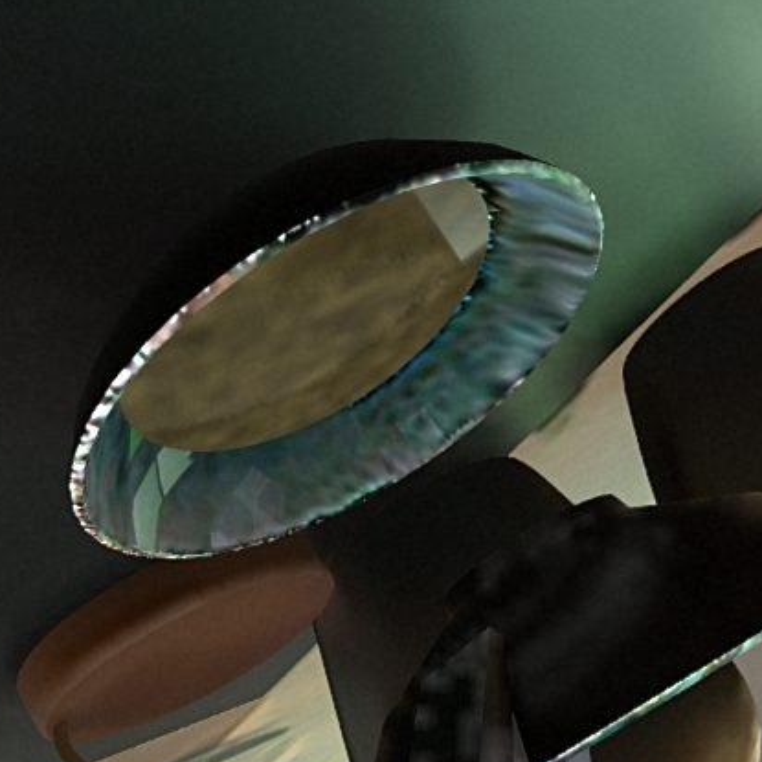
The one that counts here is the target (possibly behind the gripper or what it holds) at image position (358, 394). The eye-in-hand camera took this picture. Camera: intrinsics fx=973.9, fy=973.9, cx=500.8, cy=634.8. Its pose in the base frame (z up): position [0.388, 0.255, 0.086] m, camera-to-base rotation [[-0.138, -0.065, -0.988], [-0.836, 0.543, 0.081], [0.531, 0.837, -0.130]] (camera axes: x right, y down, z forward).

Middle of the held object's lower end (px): (530, 551)
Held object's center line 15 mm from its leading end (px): (585, 639)
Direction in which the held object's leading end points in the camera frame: [-0.52, -0.85, 0.12]
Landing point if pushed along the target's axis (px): (412, 369)
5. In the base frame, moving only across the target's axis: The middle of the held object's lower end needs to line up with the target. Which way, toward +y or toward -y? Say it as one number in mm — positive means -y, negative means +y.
-9
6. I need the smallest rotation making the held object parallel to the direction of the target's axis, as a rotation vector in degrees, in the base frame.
[1, 0, 0]
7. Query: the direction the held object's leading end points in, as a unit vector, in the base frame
[0.01, -0.02, -1.00]
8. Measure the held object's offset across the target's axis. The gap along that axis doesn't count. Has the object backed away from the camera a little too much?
Yes
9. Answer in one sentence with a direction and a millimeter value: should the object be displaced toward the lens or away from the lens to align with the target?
It should be displaced 3 mm toward the lens.
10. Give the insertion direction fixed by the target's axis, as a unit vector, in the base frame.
[0.00, 0.00, -1.00]
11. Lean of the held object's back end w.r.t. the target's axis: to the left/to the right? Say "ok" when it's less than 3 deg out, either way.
ok
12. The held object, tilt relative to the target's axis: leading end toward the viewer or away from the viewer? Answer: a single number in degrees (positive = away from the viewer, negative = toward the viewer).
0
